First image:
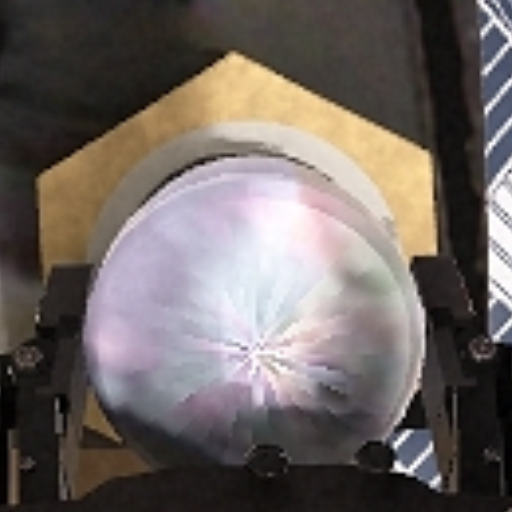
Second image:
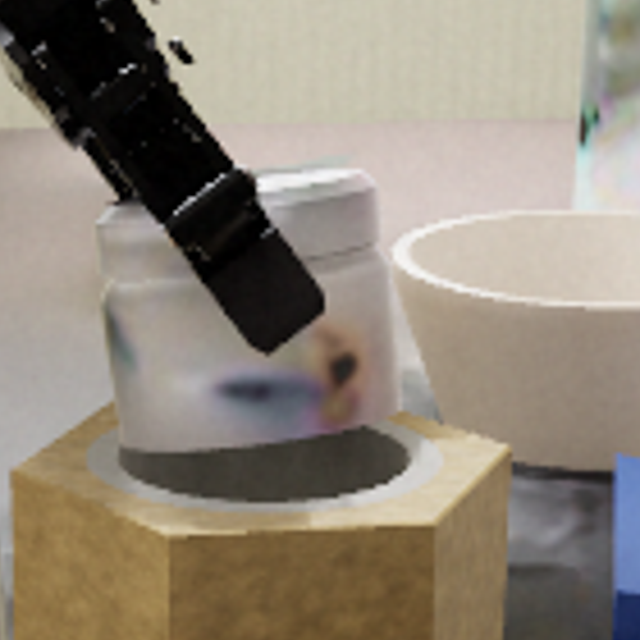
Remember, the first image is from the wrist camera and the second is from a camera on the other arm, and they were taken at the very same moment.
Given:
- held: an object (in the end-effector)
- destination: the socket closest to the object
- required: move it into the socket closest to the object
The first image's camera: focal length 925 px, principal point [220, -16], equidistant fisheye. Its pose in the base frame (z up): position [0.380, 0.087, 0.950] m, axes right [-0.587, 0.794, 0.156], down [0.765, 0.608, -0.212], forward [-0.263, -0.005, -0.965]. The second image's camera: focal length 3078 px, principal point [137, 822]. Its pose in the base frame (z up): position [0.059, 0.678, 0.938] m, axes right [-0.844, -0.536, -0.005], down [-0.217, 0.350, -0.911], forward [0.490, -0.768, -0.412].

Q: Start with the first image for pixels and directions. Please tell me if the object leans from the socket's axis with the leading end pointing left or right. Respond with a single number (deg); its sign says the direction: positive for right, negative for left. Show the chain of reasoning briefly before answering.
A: Leading end at [251, 287]
30 mm back along its center line: [253, 322]
If it were straight, that would be at [281, 304]
The difference has a component of 27.3 px left
At about 5.13 px/mm, that's 27.3 / 5.13 = 5.3 mm
Its rear end leans asin(5.3 / 30) = 10° that way, so its leading end points right
Answer: 10
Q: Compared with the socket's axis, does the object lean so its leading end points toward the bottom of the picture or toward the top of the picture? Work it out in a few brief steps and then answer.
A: Leading end at [251, 287]
30 mm back along its center line: [253, 322]
If it were straight, that would be at [281, 304]
The difference has a component of 17.5 px toward the bottom of the picture
At about 5.08 px/mm, that's 17.5 / 5.08 = 3.4 mm
Its rear end leans asin(3.4 / 30) = 7° that way, so its leading end points toward the top of the picture
Answer: Up
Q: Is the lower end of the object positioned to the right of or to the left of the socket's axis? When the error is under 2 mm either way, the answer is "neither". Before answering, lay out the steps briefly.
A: Leading end at [251, 287], socket at [249, 283]
Gap along the axis ≈ 6.7 mm
Pushed straight in, it lands at [246, 284]
Its miss has a component of 2.9 px left
Scale that way ≈ 4.28 px/mm
Offset = 2.9 / 4.28 = 0.7 mm
Answer: neither
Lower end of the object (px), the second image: [262, 424]
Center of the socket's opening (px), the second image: [263, 456]
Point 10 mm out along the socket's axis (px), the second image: [264, 410]
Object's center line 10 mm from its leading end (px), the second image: [256, 378]
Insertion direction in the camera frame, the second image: [0.00, 0.91, 0.41]
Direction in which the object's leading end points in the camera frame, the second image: [0.13, 0.96, 0.25]
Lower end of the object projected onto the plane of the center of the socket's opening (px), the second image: [261, 455]
